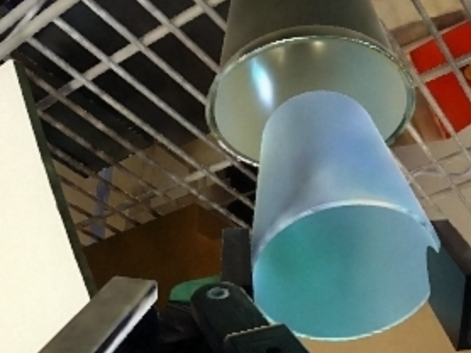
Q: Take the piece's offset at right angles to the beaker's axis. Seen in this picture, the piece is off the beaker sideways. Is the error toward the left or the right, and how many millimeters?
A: Toward the right, 2 mm

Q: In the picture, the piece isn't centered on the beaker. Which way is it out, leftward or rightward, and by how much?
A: Rightward, 2 mm

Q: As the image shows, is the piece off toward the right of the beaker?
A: Yes

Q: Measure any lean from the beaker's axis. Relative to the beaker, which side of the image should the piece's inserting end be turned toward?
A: Right

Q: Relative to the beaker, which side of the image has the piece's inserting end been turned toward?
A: Left

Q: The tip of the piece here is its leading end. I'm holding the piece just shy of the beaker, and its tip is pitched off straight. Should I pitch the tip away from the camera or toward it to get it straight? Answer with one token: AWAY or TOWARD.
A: TOWARD

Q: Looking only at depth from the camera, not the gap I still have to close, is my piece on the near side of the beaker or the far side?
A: It's on the far side.

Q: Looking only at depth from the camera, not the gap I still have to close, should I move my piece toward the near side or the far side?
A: Toward the near side.

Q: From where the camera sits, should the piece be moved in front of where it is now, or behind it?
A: in front
